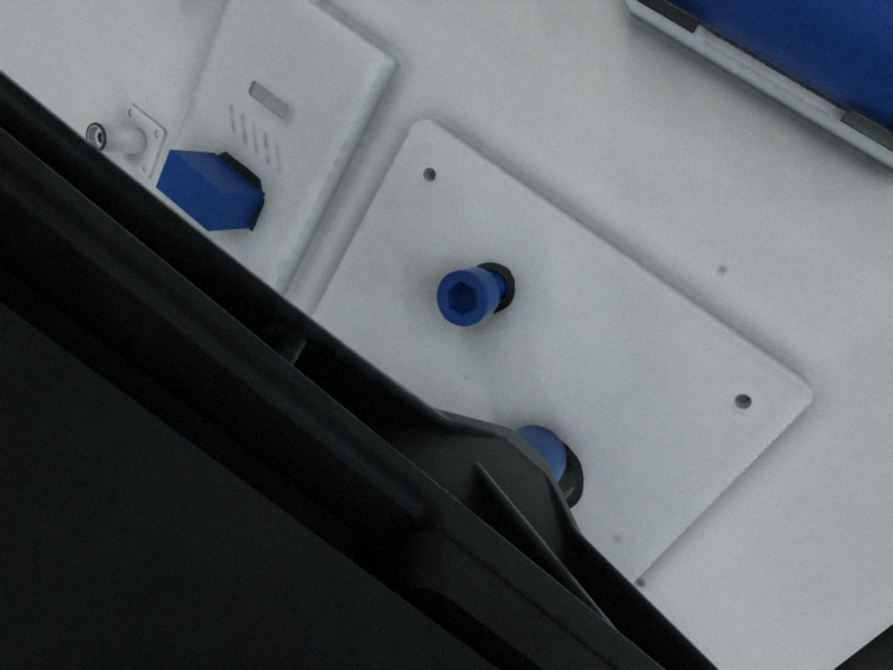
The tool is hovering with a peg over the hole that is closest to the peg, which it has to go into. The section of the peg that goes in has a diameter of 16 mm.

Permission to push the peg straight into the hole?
No. Swing the peg's back end 5° left and 6° down in the image, pivoting on its leading end. Shift the peg 1 mm right and 6 mm down in the image. Then slide it straight in.
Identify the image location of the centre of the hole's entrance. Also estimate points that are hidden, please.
[541, 474]
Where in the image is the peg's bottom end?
[534, 455]
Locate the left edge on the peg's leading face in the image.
[503, 451]
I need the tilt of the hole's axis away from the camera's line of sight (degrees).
28°
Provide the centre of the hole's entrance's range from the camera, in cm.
16.9 cm
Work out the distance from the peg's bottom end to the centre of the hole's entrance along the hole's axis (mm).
2 mm
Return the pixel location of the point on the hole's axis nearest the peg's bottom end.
[539, 477]
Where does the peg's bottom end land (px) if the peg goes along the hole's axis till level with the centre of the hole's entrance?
[537, 452]
